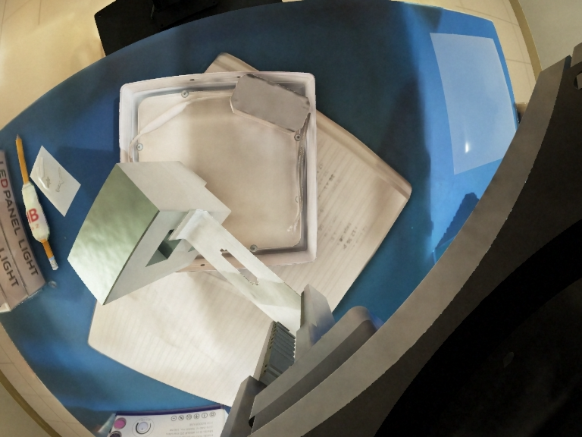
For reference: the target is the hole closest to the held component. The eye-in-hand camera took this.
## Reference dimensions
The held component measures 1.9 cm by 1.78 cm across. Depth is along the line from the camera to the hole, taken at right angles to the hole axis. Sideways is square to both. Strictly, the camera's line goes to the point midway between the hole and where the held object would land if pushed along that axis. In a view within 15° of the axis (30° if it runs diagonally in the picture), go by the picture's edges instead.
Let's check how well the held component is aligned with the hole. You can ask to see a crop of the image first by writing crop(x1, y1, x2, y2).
crop(100, 130, 300, 330)
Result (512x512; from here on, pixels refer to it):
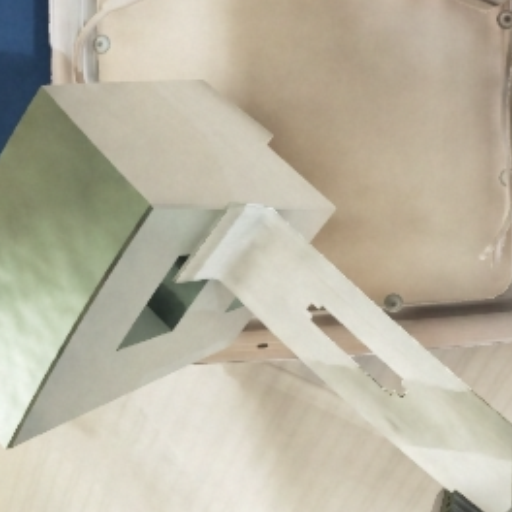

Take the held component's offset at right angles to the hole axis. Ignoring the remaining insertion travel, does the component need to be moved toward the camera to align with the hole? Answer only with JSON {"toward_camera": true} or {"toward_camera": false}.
{"toward_camera": false}

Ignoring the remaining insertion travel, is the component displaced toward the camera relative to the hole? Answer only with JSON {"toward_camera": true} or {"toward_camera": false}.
{"toward_camera": true}

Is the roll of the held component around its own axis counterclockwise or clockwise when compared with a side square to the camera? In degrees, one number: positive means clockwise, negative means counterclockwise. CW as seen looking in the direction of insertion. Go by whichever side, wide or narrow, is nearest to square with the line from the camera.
-20.3

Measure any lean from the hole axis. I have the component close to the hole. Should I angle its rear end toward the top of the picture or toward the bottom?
Top

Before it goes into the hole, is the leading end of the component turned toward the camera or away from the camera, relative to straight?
away

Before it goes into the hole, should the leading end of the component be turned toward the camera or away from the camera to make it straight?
toward

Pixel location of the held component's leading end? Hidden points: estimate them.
(222, 241)

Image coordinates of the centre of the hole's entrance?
(175, 297)

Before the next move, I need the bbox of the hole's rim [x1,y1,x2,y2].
[115, 248, 231, 351]

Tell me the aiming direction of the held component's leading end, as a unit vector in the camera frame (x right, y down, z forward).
[-0.75, -0.65, 0.07]

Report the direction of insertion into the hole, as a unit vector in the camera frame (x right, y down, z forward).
[-0.76, -0.65, 0.02]

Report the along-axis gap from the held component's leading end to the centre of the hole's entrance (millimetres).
1

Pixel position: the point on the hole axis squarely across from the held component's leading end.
(179, 301)

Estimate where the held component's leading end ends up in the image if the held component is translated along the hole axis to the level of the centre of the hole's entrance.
(218, 237)
